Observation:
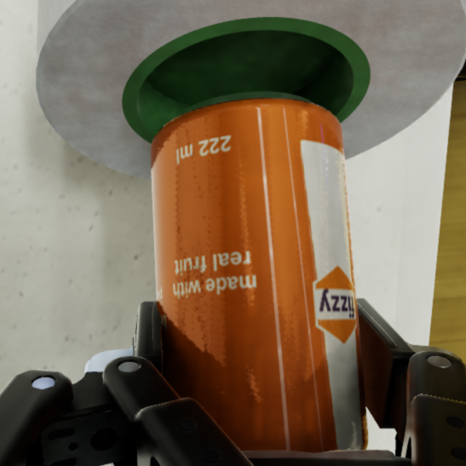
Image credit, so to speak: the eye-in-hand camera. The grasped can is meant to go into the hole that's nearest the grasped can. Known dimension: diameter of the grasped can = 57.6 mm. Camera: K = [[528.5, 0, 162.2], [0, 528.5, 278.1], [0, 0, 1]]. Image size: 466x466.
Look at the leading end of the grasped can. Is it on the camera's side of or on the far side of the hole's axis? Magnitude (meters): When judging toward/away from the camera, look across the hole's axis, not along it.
Far side, 0.006 m

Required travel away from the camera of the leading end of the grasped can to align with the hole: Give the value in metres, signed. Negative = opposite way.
-0.006

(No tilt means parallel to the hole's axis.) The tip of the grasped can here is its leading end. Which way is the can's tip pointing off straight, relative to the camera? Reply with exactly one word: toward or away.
toward

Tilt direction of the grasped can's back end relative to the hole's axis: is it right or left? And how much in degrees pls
Left, 0.8 degrees

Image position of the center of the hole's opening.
x=242, y=103

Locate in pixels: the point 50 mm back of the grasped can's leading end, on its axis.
x=252, y=286

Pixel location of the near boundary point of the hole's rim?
x=237, y=32

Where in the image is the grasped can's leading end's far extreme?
x=244, y=151

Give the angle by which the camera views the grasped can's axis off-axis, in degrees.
67.9 degrees

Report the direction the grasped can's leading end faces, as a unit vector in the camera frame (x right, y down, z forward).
[-0.04, -0.99, 0.11]

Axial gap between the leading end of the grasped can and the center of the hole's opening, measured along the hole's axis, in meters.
0.003 m

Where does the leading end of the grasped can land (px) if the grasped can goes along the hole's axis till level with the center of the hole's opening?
x=241, y=115

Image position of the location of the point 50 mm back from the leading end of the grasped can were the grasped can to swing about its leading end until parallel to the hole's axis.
x=254, y=282
